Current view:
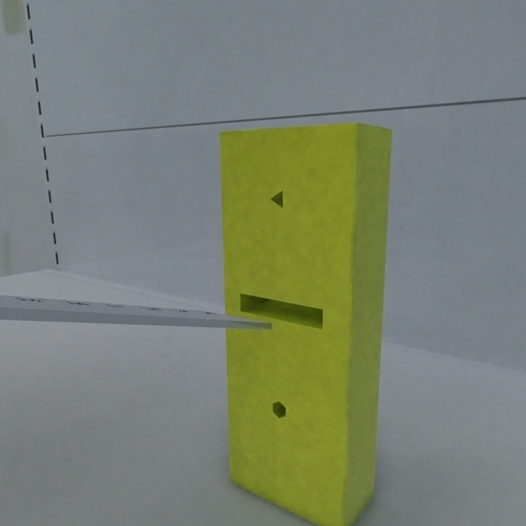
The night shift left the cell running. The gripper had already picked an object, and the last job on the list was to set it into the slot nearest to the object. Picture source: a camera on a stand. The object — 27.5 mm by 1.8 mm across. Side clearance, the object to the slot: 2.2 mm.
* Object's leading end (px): [235, 319]
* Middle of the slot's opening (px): [278, 310]
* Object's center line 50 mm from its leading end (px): [69, 309]
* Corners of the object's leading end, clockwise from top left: [202, 310], [273, 323], [272, 329], [201, 316]
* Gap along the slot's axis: 16 mm
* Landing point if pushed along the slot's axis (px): [268, 307]
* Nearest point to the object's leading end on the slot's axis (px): [246, 323]

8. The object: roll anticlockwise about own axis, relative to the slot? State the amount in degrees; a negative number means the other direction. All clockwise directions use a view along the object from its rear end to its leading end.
3

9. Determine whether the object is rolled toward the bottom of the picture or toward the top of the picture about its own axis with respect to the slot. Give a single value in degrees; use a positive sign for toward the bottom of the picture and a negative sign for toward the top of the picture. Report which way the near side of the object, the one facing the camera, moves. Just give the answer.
-3

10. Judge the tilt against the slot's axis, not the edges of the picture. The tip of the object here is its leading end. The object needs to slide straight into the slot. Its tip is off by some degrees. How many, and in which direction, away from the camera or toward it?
6 degrees, away from the camera.

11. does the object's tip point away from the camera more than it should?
yes

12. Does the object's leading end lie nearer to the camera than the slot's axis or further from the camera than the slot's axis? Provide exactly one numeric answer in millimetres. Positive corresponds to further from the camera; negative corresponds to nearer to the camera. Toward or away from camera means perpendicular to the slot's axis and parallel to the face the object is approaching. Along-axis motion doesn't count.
4

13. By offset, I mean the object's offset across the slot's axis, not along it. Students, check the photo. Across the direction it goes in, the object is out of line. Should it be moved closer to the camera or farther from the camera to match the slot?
Closer

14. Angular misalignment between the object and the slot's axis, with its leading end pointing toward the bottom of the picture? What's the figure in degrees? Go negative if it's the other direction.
16

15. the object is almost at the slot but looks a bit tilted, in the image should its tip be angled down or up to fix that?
its tip should be angled up.

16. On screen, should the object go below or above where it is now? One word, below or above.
below

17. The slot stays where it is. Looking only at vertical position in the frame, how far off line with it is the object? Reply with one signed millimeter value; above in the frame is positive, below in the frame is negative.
+2 mm
